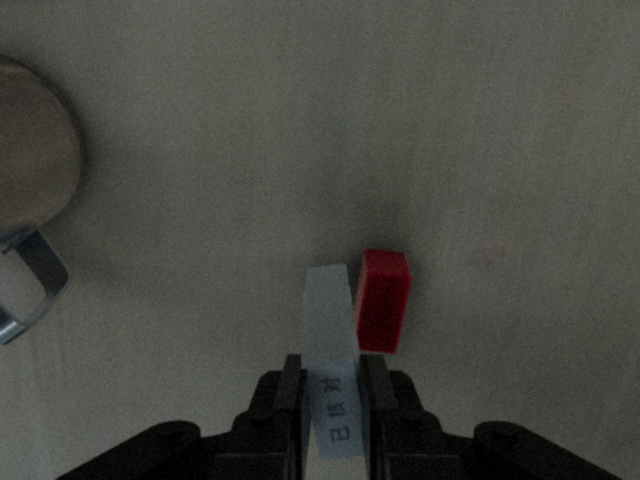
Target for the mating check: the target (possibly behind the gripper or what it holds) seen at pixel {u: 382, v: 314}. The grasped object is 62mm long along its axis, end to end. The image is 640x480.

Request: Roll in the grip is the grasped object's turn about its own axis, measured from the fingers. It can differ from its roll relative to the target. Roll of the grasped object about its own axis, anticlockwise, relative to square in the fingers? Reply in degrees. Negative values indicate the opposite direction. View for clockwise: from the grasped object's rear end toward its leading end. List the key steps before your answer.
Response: Across its leading end, its midline runs from (314,308) to (351,302)
Square in the fingers, that would run from (313,305) to (352,305)
So it's rolled about 8° anticlockwise
So: 8

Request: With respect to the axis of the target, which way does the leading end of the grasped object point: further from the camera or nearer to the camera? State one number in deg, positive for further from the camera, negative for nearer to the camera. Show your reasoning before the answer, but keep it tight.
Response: If it were straight, the grasped object would be seen about 31° from end-on
It's seen about 29° from end-on
Its rear end leans 31 - 29 = 2° nearer to the camera, so its leading end points further from the camera
So: 2

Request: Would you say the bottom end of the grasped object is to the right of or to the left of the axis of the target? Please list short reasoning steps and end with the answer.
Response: Leading end at (332,305), target at (382,314)
Gap along the axis ≈ 3.0 mm
Pushed straight in, it lands at (332,301)
Its miss has a component of 47.9 px to the left
Scale that way ≈ 2.51 px/mm
Offset = 47.9 / 2.51 = 19.1 mm
So: Left

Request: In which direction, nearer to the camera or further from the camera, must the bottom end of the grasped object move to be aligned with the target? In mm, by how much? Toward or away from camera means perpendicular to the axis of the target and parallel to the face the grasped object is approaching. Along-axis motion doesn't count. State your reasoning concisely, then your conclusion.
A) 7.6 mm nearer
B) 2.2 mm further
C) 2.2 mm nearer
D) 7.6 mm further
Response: Leading end at (332,305), target at (382,314)
Gap along the axis ≈ 3.0 mm
Pushed straight in, it lands at (332,301)
Its miss has a component of 16.5 px nearer to the camera
Scale that way ≈ 2.16 px/mm
Offset = 16.5 / 2.16 = 7.6 mm
So: D

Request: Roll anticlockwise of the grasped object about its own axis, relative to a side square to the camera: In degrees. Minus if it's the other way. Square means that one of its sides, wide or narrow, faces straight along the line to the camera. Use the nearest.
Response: 7

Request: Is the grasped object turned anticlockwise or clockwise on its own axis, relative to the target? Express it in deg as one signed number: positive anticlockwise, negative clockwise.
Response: 16

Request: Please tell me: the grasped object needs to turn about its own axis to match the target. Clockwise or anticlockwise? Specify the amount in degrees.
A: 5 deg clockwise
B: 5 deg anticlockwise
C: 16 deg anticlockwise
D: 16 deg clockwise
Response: D

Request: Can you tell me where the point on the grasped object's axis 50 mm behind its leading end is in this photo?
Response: (335,385)

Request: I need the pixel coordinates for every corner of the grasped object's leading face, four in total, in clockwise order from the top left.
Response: (306,268), (345,263), (357,340), (320,345)

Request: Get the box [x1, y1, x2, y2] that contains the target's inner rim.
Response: [356, 273, 409, 352]

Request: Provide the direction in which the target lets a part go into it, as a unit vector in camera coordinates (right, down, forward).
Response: [0.02, -0.40, 0.91]

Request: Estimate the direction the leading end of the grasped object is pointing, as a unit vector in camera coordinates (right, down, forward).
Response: [0.01, -0.37, 0.93]

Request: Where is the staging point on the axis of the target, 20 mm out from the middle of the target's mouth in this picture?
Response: (386,343)

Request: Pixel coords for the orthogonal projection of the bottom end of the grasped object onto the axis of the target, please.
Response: (382,318)

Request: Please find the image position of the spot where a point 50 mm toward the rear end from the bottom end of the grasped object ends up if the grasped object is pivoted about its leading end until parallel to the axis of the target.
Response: (333,391)
